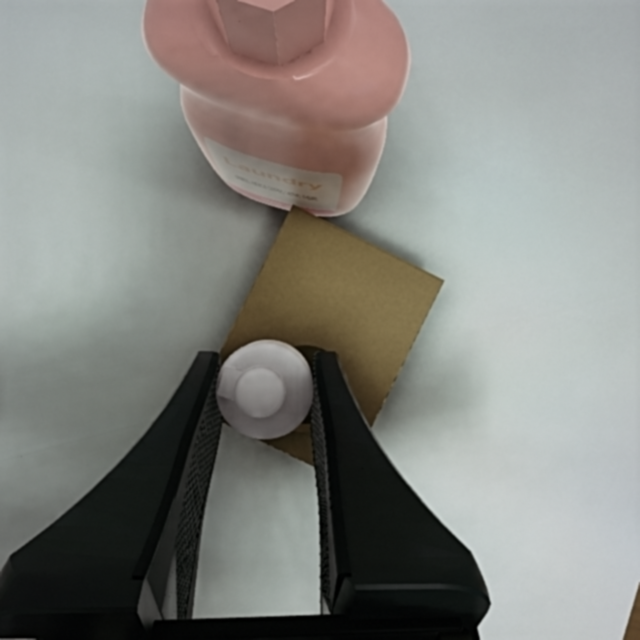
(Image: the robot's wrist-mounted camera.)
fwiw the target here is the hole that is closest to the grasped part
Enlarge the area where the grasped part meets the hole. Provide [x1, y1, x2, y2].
[170, 260, 410, 500]
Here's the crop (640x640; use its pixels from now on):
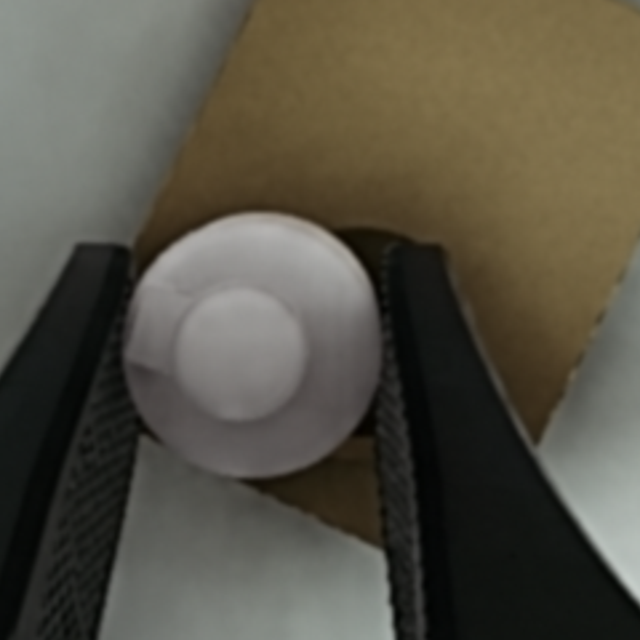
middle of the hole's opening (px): (359, 343)
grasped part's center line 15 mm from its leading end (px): (251, 350)
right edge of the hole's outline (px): (476, 342)
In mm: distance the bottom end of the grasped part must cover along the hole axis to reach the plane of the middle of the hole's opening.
Unclear when looking along the axis: about 4 to 20 mm. A look from the side would settle it.
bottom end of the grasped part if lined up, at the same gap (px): (359, 357)
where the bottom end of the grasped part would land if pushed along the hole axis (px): (269, 317)
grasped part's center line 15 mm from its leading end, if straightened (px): (250, 353)
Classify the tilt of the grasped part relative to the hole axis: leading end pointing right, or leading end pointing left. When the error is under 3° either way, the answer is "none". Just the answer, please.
none
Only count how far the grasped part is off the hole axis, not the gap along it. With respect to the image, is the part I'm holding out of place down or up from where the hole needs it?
up
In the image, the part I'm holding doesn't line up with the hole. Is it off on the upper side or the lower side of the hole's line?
upper
